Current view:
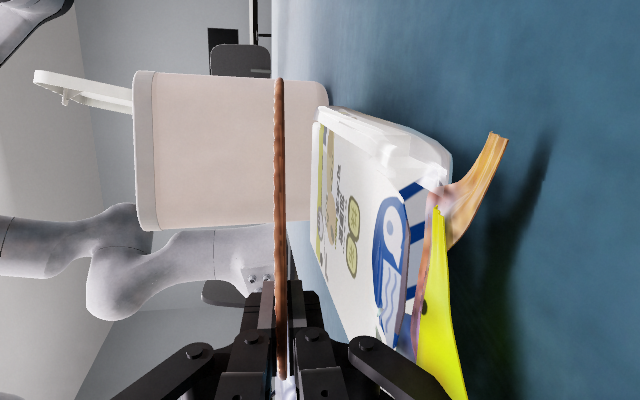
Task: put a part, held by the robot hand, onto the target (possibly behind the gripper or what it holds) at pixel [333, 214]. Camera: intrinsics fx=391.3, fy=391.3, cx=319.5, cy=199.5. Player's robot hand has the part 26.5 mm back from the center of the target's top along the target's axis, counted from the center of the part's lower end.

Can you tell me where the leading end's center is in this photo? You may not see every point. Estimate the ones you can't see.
(285, 225)
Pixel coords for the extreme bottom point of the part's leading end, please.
(287, 371)
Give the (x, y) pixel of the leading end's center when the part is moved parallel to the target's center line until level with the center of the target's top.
(331, 224)
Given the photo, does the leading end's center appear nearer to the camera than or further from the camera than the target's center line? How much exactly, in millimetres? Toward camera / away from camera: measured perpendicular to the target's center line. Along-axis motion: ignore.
Unclear from this view: somewhere between 1.0 mm nearer and 10.0 mm further. A closer look or another angle would help.
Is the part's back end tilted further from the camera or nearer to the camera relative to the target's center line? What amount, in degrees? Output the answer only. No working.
5.5° further
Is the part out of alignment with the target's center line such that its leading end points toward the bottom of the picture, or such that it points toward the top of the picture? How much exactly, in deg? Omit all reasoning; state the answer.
0.8° down
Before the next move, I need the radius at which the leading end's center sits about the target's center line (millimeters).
9.1
